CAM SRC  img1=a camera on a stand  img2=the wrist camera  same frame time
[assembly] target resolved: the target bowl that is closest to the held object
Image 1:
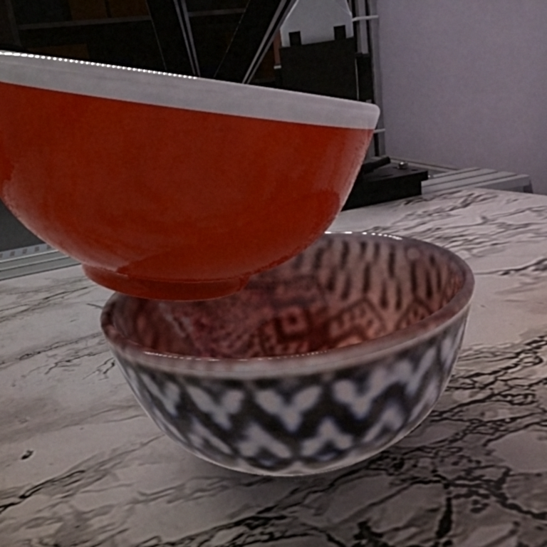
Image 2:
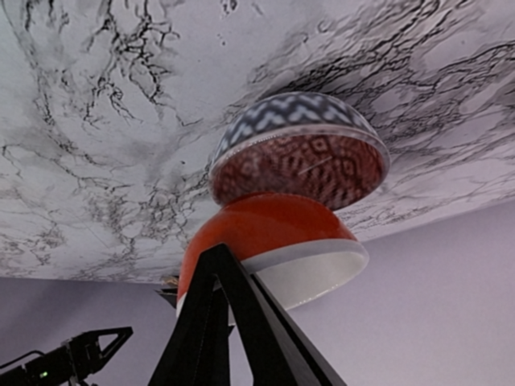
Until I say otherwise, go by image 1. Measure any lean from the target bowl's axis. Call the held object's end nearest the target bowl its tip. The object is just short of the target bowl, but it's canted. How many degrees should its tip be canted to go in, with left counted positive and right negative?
-14°
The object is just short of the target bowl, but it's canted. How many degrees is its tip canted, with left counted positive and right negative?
+14°
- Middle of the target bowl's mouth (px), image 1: [283, 278]
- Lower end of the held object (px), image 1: [167, 272]
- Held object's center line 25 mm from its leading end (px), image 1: [173, 197]
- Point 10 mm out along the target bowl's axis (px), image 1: [280, 249]
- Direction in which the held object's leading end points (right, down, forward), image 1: [-0.13, 0.95, 0.29]
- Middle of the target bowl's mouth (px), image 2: [296, 189]
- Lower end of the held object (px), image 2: [251, 213]
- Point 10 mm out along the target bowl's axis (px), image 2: [298, 202]
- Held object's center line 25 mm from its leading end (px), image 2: [261, 243]
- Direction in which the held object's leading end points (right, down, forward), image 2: [-0.27, -0.79, 0.56]
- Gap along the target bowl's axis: 0.72 cm
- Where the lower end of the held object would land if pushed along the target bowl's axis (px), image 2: [250, 204]
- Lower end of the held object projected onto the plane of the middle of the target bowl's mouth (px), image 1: [171, 292]
